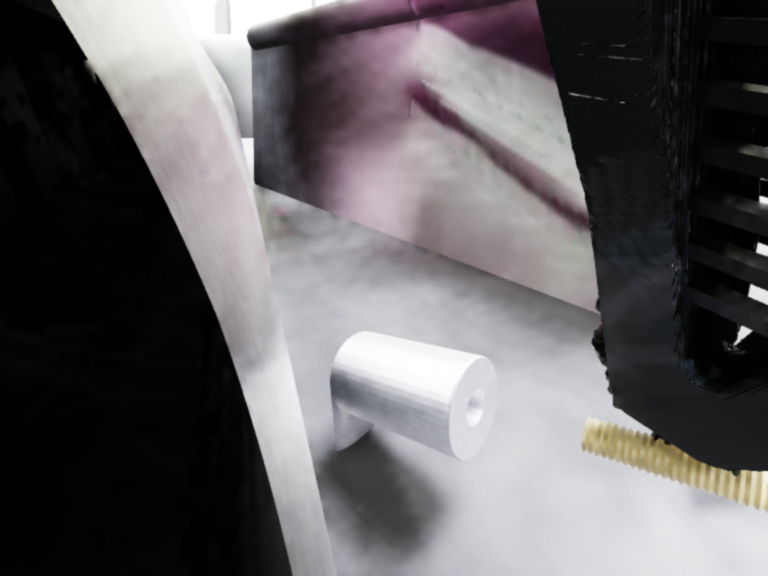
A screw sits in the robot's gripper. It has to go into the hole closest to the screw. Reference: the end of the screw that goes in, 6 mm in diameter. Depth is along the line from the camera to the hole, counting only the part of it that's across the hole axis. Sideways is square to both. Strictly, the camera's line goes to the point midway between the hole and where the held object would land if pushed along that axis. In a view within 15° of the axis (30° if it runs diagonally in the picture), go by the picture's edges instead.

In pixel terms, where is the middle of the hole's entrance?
[475, 407]
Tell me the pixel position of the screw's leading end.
[586, 433]
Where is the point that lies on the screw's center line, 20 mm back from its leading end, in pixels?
[749, 483]
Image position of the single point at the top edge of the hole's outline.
[480, 389]
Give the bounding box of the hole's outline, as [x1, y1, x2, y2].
[466, 388, 484, 426]
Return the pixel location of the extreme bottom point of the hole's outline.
[471, 426]
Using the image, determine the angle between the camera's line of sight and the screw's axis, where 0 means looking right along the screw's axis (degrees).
78°
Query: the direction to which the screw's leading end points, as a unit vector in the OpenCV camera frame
[-0.74, -0.08, 0.67]
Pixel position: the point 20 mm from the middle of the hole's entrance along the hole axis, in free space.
[576, 439]
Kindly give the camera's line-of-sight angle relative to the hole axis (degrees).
66°
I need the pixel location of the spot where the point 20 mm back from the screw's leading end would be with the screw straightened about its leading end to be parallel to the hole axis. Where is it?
[749, 482]
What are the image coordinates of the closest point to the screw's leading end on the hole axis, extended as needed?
[590, 443]
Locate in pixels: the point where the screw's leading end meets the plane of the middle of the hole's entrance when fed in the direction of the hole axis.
[467, 398]
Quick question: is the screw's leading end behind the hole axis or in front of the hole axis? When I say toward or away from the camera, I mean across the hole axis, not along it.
In front
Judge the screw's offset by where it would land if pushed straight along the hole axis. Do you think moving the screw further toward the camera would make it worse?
Yes
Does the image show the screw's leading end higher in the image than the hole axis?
Yes
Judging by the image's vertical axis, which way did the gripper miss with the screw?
Up
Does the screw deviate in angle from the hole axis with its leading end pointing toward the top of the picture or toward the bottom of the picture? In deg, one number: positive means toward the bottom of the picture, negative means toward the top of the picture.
0
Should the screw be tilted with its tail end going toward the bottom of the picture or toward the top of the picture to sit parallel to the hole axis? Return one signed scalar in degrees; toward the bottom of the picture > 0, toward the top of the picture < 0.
0
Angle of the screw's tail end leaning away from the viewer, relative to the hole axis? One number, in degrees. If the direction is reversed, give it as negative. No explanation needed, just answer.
-1
